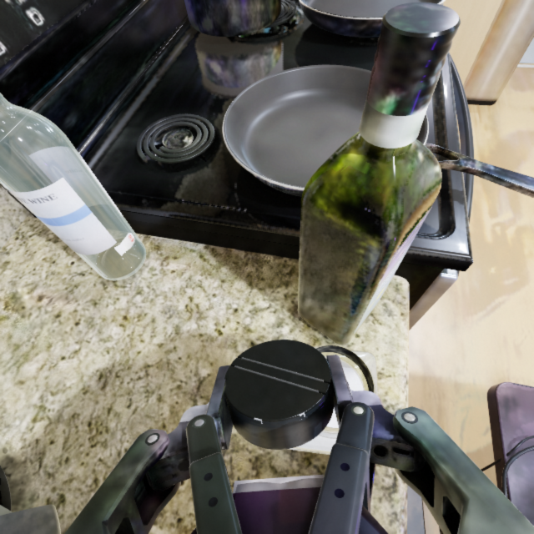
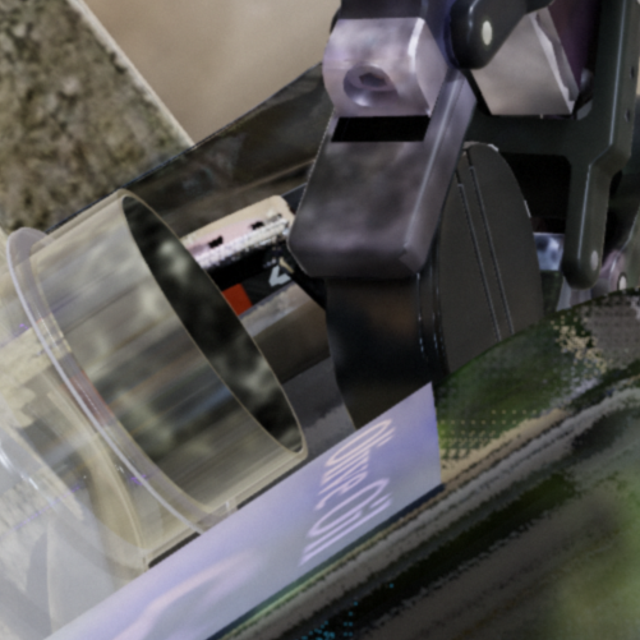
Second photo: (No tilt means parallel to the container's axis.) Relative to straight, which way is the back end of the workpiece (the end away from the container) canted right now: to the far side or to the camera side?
Camera side
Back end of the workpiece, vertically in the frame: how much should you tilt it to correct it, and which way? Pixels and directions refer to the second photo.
27°, up
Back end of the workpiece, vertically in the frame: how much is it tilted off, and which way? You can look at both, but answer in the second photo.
27°, down
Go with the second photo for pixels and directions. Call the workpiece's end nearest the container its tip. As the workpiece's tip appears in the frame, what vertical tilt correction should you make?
Tip tilted down
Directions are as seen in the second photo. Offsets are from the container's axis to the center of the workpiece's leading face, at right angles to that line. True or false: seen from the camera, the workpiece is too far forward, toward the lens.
False
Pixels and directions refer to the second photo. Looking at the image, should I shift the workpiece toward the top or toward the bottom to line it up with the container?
Shift it toward the top of the image.
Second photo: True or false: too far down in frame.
True
